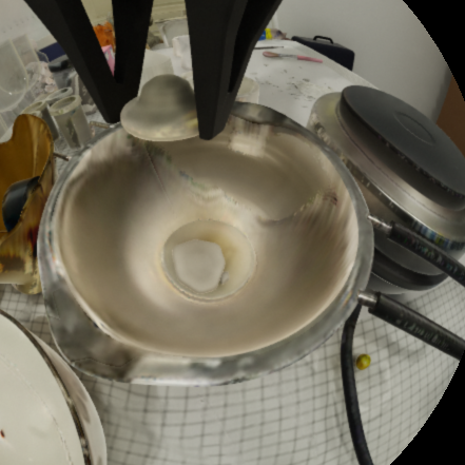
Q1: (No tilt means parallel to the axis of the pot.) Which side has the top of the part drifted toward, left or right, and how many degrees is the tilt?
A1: Right, 2°
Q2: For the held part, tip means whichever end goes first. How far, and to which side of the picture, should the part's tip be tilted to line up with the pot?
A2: 2° to the right
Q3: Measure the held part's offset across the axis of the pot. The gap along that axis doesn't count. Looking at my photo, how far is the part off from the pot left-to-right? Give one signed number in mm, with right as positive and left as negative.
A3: -9.9 mm
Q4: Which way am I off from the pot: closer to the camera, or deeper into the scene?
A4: Deeper into the scene.
